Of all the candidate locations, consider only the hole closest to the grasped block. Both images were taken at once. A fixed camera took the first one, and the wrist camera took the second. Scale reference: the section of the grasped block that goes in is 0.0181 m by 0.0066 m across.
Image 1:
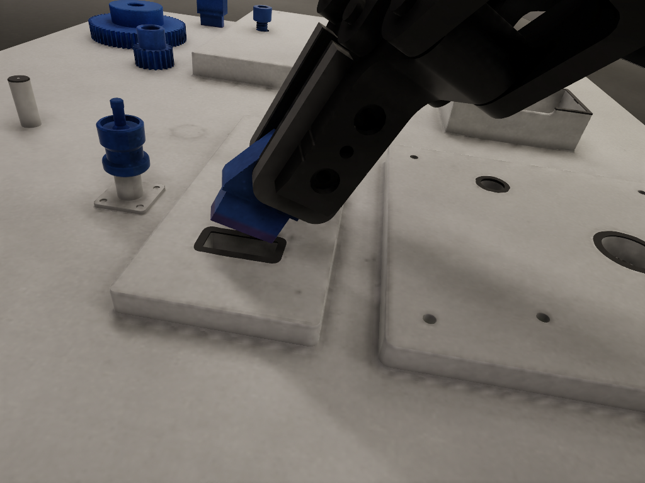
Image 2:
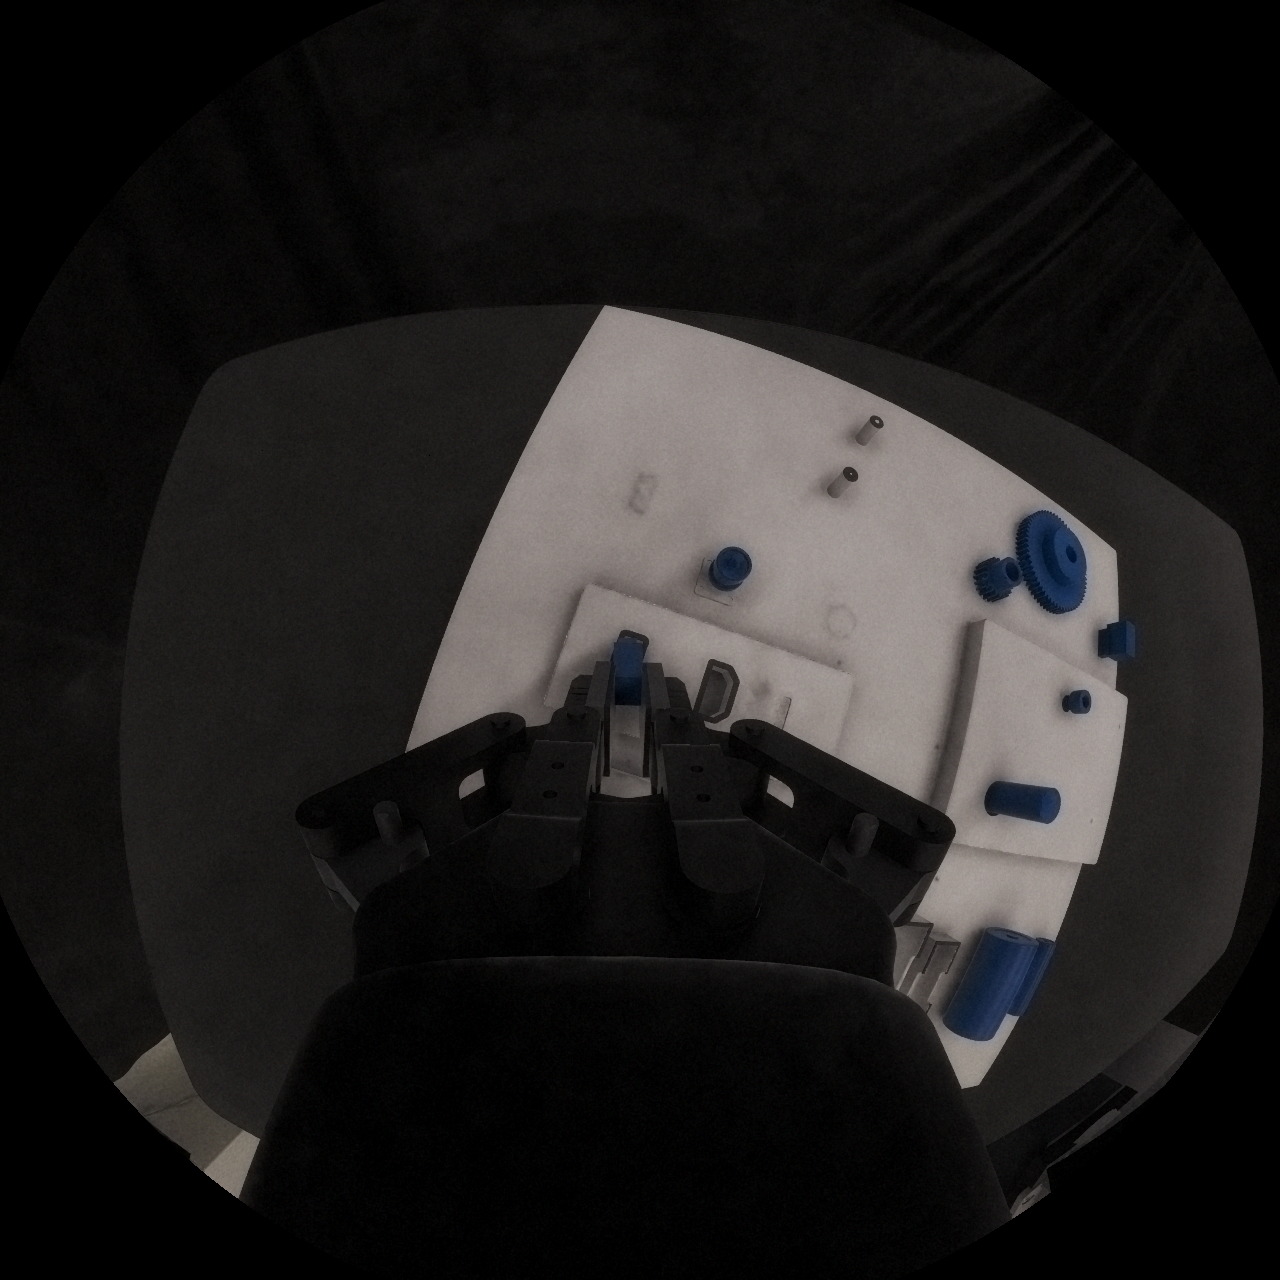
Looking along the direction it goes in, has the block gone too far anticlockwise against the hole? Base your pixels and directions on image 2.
Yes
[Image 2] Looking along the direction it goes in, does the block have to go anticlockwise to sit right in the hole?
No
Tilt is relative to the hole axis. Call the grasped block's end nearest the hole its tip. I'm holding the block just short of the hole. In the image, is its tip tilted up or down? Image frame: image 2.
Up
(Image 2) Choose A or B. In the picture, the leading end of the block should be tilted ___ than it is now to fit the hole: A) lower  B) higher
A
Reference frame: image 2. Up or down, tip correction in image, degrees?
Down 27°
